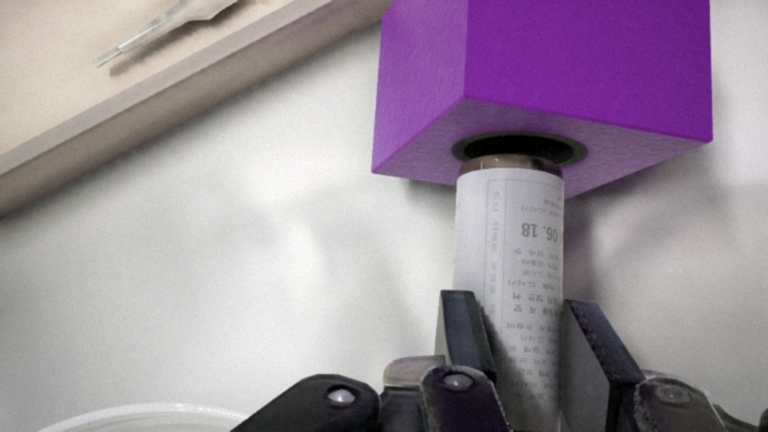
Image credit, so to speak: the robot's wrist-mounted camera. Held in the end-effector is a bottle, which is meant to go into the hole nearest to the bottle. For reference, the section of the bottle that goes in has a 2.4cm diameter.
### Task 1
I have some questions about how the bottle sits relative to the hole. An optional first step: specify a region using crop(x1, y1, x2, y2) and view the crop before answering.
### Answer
crop(300, 22, 710, 432)
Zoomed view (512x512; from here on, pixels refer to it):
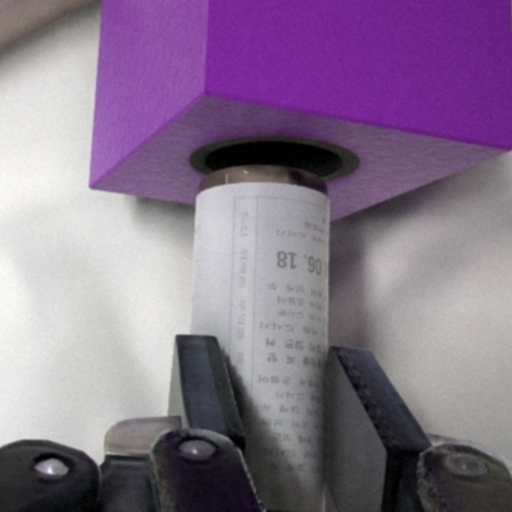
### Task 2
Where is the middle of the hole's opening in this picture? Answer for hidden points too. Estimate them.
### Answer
(273, 163)
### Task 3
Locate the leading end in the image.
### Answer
(262, 181)
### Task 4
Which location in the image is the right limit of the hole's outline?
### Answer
(343, 164)
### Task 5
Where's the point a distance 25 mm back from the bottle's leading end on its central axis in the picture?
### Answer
(259, 316)
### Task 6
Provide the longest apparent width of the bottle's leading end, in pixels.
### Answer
129
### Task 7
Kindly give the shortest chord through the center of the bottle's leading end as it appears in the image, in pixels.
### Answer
37
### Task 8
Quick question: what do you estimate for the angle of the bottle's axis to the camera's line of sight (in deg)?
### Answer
73
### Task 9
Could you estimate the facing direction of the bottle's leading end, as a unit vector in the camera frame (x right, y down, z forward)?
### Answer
[0.06, -0.97, 0.23]
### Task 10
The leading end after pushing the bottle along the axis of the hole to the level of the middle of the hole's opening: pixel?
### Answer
(263, 162)
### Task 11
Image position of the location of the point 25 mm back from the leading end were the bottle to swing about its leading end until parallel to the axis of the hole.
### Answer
(258, 316)
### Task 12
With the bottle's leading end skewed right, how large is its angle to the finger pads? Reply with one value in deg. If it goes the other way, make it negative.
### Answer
+1
